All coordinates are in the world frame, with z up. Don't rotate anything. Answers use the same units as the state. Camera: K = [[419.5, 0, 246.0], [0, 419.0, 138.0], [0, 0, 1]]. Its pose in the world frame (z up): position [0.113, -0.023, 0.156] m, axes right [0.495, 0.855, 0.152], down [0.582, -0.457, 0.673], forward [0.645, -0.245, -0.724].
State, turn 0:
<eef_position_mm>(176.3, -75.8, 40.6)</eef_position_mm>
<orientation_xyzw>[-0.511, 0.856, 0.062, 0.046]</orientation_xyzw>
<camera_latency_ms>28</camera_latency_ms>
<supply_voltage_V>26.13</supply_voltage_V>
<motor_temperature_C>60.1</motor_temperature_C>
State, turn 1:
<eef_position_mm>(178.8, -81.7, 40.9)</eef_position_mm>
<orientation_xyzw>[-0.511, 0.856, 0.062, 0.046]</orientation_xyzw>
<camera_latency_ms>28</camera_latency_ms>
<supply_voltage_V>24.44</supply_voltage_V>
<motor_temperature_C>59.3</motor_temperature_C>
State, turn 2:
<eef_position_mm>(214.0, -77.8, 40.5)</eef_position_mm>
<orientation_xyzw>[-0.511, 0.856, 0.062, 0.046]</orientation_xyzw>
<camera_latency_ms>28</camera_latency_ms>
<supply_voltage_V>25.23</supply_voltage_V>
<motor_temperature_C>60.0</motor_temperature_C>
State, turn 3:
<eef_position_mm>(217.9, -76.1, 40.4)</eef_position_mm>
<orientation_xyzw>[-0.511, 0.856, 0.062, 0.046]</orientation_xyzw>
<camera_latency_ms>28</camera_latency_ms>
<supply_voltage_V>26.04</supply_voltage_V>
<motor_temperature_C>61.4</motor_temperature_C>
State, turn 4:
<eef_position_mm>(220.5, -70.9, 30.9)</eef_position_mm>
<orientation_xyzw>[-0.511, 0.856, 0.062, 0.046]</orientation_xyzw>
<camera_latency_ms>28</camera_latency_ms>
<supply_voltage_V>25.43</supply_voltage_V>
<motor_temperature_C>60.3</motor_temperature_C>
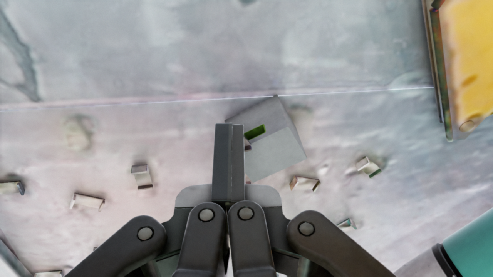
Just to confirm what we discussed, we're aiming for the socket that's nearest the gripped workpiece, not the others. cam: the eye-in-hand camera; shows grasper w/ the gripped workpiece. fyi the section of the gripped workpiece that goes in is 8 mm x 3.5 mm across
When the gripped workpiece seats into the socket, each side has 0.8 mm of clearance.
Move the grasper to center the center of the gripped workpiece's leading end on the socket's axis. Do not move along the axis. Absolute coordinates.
(220.9, -64.8, 22.4)
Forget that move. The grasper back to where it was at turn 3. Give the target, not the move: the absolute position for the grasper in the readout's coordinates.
(217.9, -76.1, 40.4)
